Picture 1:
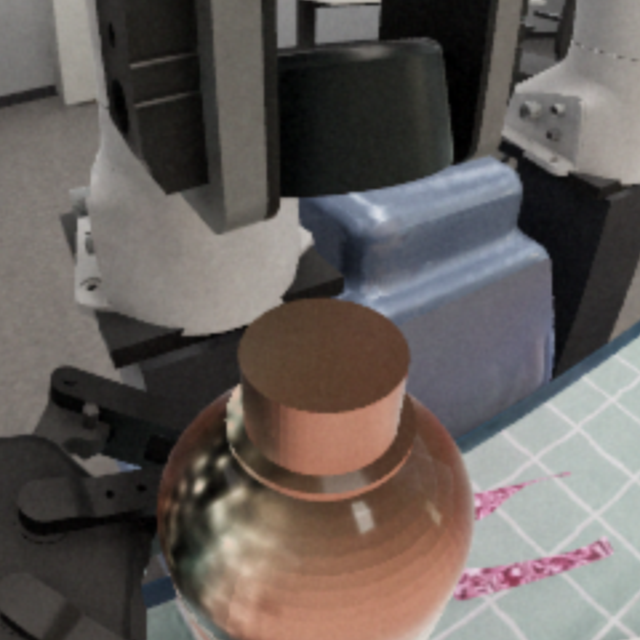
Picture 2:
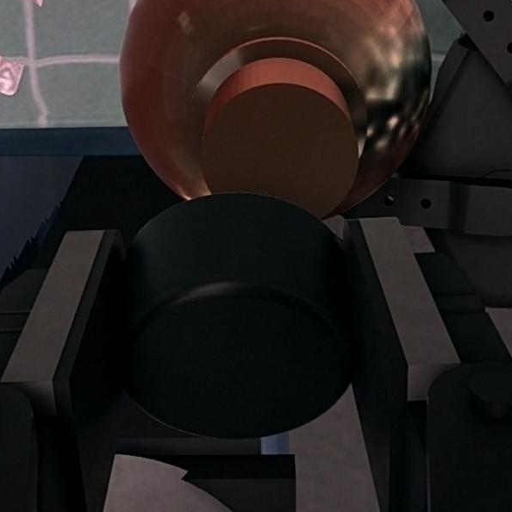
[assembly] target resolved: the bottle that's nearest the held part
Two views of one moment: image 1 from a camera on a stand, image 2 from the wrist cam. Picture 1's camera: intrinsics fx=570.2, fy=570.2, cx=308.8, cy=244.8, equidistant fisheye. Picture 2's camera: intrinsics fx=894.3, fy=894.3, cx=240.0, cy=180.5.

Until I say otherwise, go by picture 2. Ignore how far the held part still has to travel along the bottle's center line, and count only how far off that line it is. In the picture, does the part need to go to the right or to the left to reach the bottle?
It needs to go to the right.
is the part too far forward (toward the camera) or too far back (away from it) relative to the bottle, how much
too far back, 7.6 mm
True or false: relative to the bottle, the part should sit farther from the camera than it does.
False
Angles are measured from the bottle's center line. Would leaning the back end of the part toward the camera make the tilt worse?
No
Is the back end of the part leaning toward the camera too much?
No
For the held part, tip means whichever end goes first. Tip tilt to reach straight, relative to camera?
15° away from the camera.
